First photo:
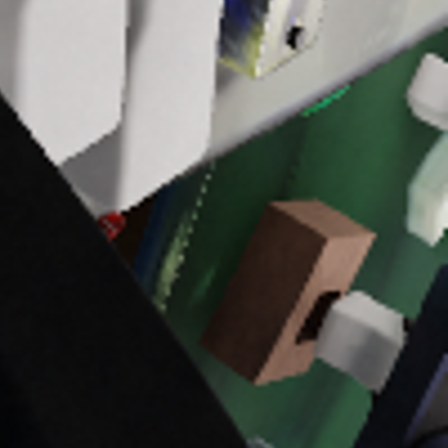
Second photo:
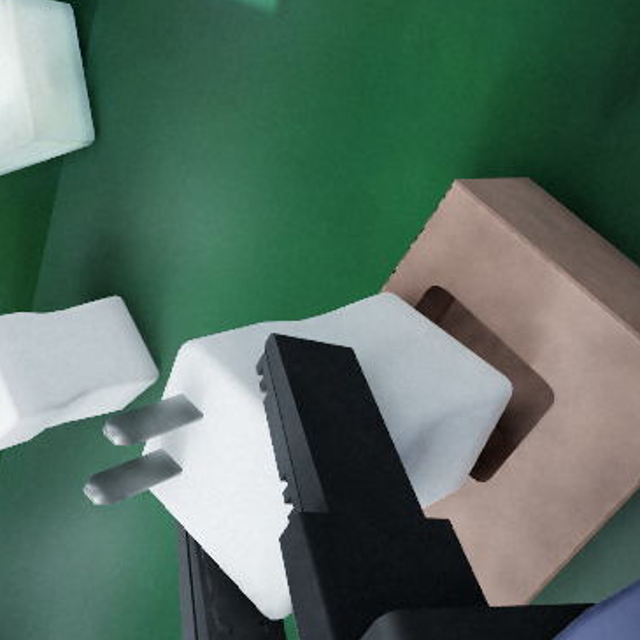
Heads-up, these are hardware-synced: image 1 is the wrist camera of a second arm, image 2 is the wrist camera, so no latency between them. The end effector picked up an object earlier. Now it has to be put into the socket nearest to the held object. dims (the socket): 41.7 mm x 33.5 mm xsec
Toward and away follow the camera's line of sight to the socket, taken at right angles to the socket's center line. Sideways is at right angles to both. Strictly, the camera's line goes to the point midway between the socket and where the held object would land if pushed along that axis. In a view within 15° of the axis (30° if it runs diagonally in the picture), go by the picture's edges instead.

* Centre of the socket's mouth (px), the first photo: [318, 317]
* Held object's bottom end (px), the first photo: [333, 320]
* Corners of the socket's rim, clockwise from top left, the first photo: [318, 293], [343, 289], [317, 339], [291, 345]
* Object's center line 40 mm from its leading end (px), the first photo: [382, 349]
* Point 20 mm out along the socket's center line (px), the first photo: [341, 332]
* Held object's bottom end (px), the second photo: [423, 386]
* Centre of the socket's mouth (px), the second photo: [458, 383]
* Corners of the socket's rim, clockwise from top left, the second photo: [434, 278], [561, 394], [482, 488], [368, 373]
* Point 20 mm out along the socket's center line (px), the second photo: [419, 405]
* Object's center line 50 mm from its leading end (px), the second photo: [279, 454]
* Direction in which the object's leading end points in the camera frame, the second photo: [0.53, -0.08, 0.85]
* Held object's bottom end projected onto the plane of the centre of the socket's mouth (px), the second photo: [441, 377]
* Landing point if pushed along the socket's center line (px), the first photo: [322, 313]

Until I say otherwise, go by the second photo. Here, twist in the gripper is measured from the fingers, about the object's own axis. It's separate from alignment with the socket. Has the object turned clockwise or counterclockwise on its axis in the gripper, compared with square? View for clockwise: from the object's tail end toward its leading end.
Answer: Counterclockwise

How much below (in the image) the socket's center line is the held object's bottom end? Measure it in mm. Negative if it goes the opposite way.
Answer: -3

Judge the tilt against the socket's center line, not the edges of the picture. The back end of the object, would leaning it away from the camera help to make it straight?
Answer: No

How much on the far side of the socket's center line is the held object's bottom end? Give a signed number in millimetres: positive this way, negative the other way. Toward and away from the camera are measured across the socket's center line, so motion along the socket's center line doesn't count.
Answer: 3

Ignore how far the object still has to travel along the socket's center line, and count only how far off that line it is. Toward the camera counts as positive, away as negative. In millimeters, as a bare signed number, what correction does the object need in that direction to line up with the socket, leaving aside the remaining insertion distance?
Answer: 3

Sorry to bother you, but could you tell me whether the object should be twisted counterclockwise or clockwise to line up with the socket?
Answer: Clockwise
